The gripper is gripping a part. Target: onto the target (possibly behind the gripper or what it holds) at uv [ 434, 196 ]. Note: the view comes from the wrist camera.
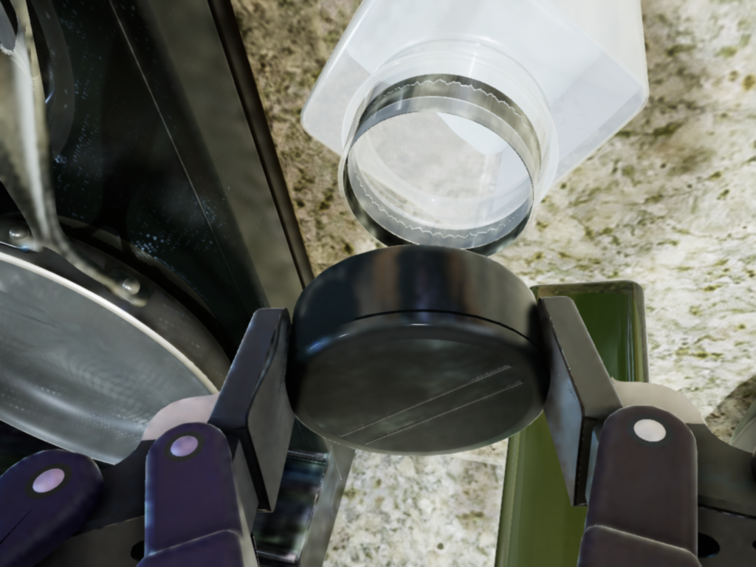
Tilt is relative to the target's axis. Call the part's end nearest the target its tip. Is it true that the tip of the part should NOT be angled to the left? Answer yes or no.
yes

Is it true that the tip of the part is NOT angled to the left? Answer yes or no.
no

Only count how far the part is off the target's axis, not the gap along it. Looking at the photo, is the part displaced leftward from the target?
No

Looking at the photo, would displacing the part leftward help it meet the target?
Yes

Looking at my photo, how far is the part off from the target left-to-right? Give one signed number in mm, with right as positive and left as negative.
+3 mm

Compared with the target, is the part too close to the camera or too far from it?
Too far
